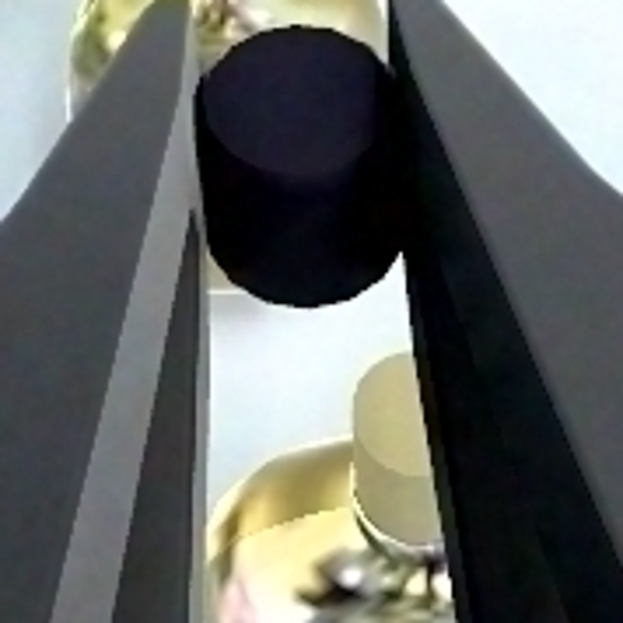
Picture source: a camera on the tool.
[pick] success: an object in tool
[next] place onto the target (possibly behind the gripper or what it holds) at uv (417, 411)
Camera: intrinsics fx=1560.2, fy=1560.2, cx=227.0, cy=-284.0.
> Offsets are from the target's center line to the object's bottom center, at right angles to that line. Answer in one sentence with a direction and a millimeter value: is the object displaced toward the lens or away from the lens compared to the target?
It is displaced 3.2 mm toward the lens.
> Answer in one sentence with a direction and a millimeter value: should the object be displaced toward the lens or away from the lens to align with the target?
It should be displaced 3.2 mm away from the lens.
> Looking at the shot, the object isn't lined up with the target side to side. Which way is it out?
Left
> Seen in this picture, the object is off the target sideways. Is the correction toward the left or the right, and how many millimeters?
Toward the right, 8.5 mm
